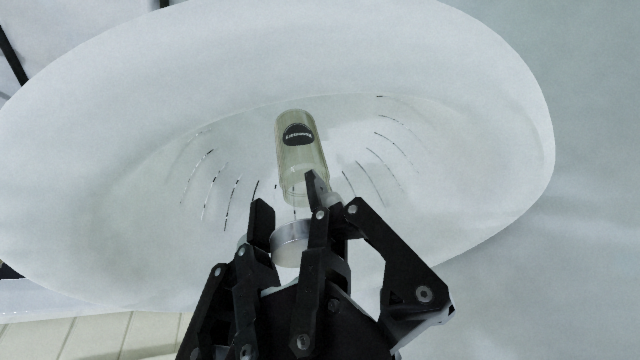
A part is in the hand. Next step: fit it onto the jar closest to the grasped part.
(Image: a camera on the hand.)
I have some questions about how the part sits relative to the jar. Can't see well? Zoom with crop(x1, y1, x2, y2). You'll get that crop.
crop(230, 140, 350, 260)
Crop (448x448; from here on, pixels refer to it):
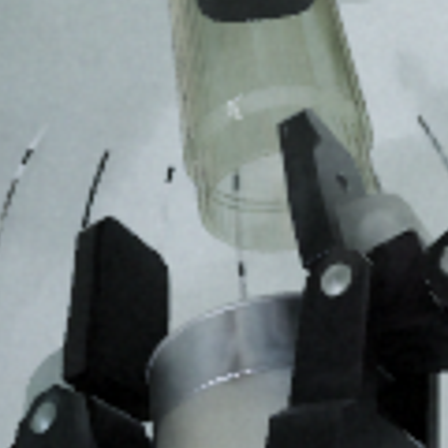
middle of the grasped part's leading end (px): [269, 358]
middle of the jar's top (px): [289, 203]
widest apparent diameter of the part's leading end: 242 px
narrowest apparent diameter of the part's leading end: 117 px
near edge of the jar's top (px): [282, 147]
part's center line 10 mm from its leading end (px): [277, 408]
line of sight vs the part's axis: 62 deg
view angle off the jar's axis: 55 deg
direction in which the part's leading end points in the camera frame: [-0.20, -0.72, 0.66]
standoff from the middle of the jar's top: 3.39 cm
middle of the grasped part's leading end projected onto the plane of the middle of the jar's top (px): [247, 210]

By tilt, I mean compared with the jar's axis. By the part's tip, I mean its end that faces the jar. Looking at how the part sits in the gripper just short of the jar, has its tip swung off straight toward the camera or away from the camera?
Its tip has swung 4° away from the camera.

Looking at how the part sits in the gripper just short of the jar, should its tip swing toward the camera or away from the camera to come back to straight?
Its tip should swing 4° toward the camera.

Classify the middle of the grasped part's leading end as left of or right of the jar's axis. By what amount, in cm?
0.90 cm left

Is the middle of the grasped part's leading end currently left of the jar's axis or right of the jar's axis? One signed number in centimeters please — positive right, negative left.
-0.90
